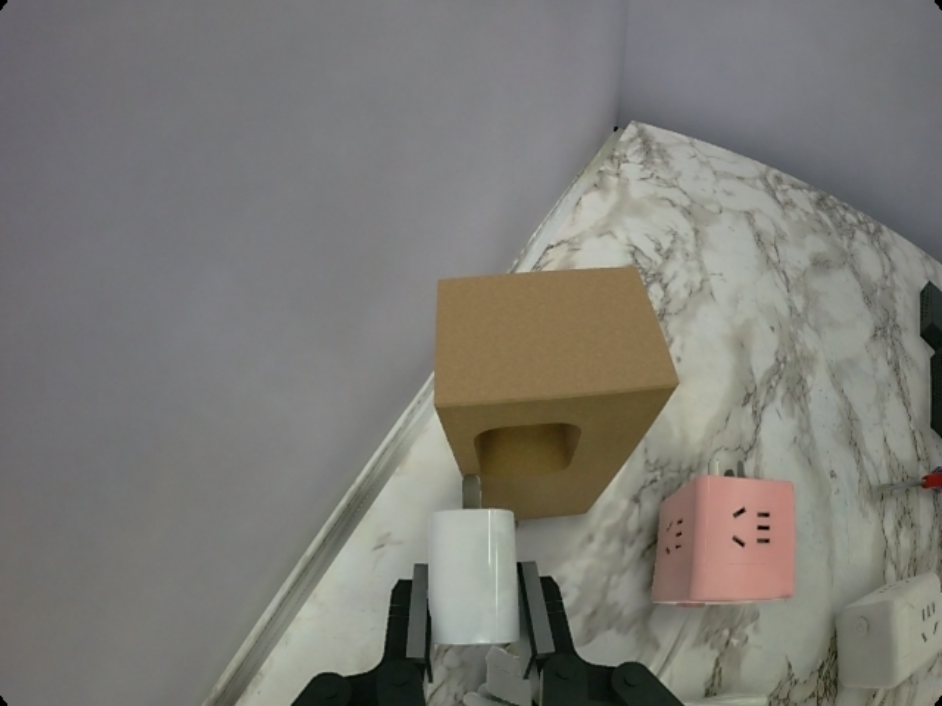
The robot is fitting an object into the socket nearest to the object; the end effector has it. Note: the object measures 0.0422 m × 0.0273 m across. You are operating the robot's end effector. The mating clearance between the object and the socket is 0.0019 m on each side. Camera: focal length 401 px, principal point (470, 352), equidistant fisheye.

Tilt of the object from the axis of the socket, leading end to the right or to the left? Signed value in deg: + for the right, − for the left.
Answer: 0
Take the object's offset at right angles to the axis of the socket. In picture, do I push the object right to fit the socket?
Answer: Yes
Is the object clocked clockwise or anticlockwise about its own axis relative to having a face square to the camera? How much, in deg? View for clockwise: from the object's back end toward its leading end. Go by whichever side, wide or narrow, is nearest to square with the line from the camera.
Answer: Anticlockwise, 2 deg
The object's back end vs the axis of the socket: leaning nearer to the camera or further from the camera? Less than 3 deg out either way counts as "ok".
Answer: ok
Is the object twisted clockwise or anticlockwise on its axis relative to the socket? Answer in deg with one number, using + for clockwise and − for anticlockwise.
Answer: +3
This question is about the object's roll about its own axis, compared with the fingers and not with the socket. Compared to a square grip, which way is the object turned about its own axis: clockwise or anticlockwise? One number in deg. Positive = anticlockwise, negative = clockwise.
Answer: +5
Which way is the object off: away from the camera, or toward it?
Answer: away
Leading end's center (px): (472, 479)
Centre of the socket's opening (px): (526, 454)
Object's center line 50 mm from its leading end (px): (474, 616)
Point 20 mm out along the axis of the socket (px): (531, 516)
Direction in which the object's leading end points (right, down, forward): [-0.02, -0.82, 0.58]
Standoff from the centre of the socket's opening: 0.3 mm
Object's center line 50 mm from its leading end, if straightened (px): (475, 616)
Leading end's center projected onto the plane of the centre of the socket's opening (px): (472, 478)
